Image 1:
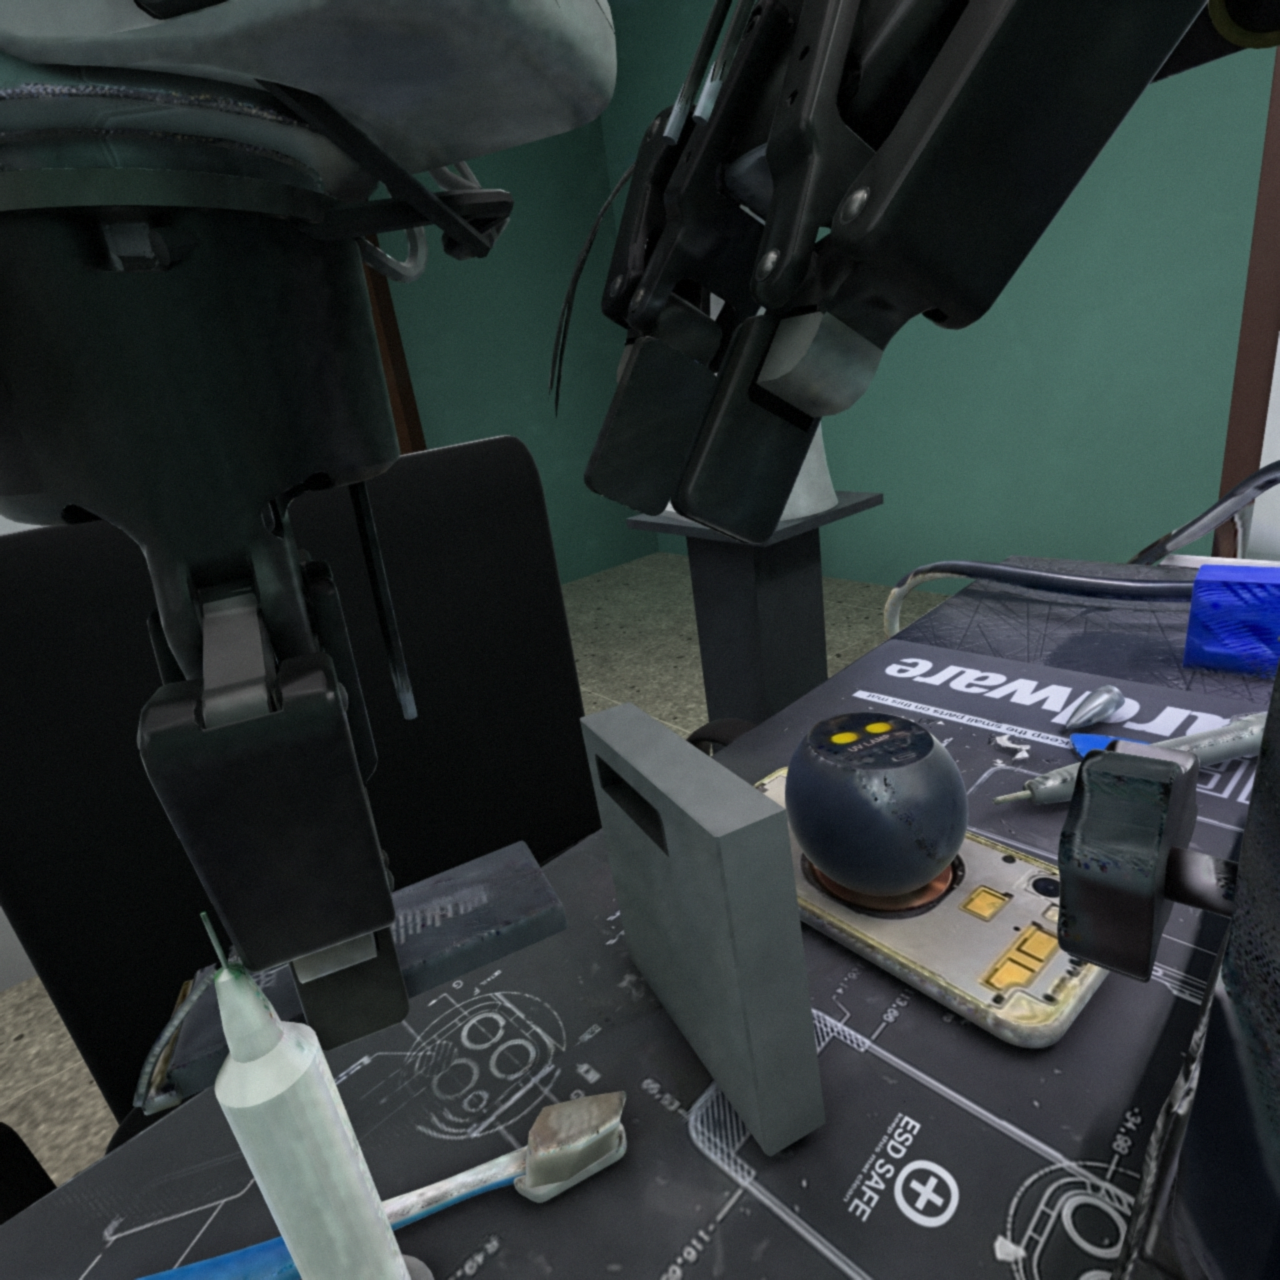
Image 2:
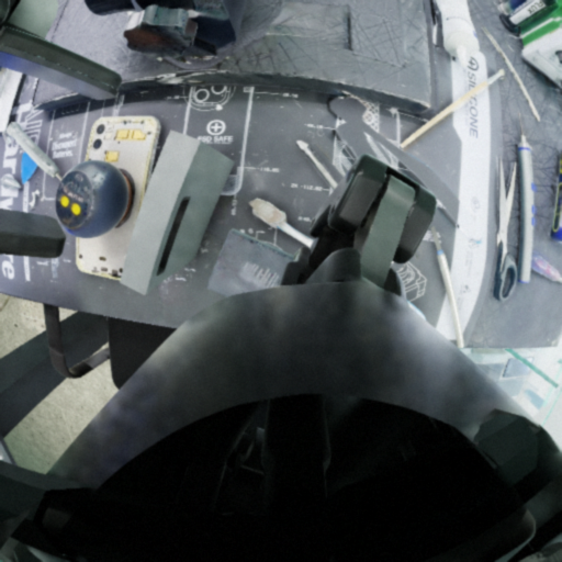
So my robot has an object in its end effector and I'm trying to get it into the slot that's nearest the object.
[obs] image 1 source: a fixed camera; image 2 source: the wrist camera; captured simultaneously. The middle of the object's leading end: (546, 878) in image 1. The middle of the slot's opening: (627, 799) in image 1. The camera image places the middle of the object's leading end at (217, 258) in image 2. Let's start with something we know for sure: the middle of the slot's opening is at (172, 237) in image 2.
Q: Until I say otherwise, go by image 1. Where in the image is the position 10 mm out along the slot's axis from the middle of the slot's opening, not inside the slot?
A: (595, 811)
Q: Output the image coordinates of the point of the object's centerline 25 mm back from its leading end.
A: (461, 913)
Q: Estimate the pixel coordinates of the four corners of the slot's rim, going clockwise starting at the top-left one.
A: (595, 753), (658, 812), (665, 852), (602, 788)
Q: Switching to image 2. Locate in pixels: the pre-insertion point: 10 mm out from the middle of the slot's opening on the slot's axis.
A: (187, 243)
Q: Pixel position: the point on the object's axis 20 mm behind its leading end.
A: (246, 271)
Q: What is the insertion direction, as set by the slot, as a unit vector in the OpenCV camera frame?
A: [-0.91, -0.41, -0.11]
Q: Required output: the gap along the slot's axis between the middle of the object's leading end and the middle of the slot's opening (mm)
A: 26.9 mm
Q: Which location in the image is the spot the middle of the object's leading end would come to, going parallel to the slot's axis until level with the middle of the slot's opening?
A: (180, 241)
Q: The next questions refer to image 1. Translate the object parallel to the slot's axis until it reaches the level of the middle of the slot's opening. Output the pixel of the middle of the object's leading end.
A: (630, 844)
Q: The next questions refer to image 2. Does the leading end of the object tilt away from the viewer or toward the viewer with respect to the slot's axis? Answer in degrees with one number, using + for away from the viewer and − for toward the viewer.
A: -1
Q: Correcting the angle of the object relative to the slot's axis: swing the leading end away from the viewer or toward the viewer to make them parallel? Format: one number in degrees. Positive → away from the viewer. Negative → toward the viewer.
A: 1
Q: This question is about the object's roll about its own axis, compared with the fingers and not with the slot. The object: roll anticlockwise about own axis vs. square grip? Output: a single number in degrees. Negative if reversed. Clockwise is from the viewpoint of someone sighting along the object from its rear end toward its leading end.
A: 5
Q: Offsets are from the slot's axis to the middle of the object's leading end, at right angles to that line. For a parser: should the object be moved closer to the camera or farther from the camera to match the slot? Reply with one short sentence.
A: It should be moved closer to the camera.
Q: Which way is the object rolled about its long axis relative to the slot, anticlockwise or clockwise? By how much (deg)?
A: Anticlockwise, 2°
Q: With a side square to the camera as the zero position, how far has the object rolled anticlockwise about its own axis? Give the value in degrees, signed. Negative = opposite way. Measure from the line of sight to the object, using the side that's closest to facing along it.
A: 19
